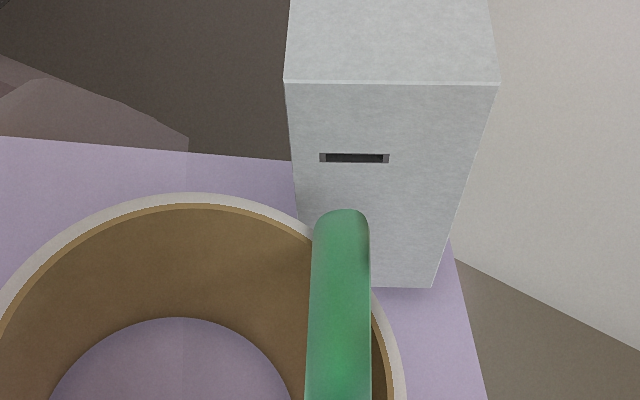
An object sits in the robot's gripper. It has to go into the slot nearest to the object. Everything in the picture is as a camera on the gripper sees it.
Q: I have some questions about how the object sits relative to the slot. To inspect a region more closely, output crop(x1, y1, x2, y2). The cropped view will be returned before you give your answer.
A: crop(150, 50, 480, 380)
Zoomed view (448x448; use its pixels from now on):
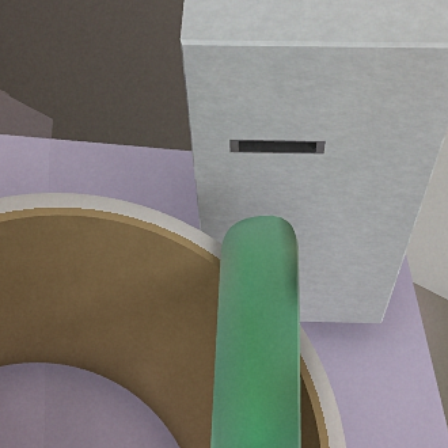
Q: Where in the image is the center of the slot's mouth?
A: (277, 146)
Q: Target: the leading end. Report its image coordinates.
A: (260, 219)
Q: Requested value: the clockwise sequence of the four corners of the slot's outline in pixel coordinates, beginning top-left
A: (238, 140), (316, 142), (315, 152), (238, 151)
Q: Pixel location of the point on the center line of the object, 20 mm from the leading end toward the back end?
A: (258, 326)
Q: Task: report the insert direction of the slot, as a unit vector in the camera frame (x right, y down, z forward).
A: [0.04, -0.84, 0.54]
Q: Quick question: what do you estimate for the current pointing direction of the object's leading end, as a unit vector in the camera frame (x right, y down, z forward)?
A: [0.04, -0.84, 0.54]
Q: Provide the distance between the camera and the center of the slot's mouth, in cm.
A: 14.4 cm
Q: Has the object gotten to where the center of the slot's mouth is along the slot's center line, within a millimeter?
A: no
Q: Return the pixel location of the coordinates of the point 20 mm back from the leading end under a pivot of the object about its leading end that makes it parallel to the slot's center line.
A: (258, 326)
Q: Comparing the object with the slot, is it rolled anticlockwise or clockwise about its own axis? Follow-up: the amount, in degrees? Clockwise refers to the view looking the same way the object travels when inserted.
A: 14 degrees anticlockwise
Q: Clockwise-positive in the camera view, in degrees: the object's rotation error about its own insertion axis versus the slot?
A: -14°
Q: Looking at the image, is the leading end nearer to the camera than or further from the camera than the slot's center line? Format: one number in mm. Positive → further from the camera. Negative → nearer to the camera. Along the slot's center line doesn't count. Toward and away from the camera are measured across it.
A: -0.5
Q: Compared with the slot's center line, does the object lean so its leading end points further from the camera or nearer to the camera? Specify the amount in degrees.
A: 0 degrees
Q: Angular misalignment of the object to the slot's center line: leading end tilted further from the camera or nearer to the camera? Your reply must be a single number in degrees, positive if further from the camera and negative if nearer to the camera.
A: 0
